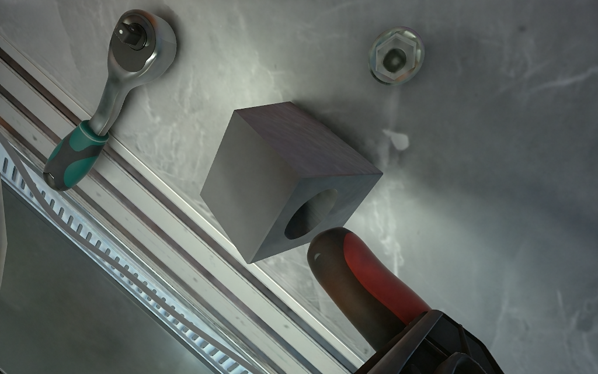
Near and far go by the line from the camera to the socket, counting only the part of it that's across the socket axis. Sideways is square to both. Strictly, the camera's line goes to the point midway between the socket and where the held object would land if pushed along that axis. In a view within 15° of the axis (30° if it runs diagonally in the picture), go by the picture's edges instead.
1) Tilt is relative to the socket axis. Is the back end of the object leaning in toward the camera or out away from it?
away
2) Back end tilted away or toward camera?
away
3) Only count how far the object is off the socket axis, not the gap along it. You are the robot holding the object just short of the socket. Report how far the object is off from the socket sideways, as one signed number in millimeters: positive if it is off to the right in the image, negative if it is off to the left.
-3.6 mm
